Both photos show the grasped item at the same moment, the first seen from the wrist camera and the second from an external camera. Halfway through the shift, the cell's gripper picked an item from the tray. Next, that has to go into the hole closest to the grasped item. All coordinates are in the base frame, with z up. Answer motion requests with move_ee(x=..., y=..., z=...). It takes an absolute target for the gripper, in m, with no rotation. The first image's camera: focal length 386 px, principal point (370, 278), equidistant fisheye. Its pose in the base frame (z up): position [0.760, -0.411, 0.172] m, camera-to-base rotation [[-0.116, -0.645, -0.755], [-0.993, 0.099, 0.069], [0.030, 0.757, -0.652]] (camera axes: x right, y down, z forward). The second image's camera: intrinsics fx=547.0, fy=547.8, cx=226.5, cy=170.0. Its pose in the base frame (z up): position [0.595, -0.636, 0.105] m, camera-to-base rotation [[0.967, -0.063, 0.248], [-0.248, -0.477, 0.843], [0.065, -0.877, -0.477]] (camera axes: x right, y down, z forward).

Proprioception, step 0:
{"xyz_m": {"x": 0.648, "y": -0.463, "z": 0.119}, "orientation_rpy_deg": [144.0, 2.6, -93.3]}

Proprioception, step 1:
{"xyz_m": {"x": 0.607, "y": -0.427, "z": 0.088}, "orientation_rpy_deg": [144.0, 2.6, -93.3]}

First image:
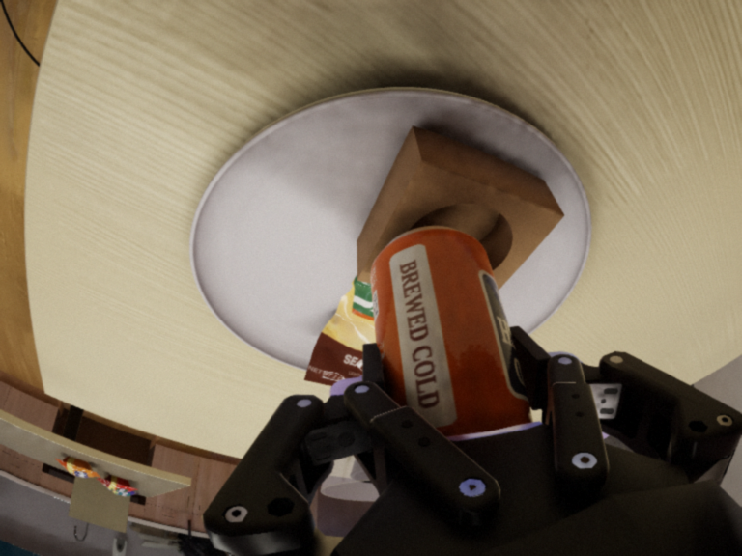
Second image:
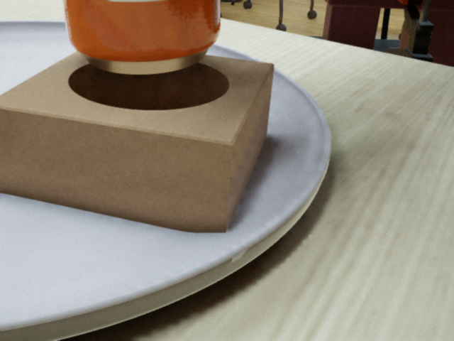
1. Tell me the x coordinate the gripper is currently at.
0.607 m
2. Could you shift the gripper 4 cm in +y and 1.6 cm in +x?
move_ee(x=0.623, y=-0.387, z=0.088)
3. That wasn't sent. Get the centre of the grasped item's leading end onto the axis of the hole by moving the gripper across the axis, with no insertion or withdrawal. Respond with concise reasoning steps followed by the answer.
Now at {"x": 0.607, "y": -0.427, "z": 0.088}
Move by {"x": -0.001, "y": -0.017, "z": 0.000}
x: 0.607 - 0.001 = 0.606
y: -0.427 - 0.017 = -0.444
z: 0.088 + 0.000 = 0.088
So: move_ee(x=0.606, y=-0.444, z=0.088)
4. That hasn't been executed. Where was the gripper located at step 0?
{"x": 0.648, "y": -0.463, "z": 0.119}
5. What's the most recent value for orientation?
[144.0, 2.6, -93.3]
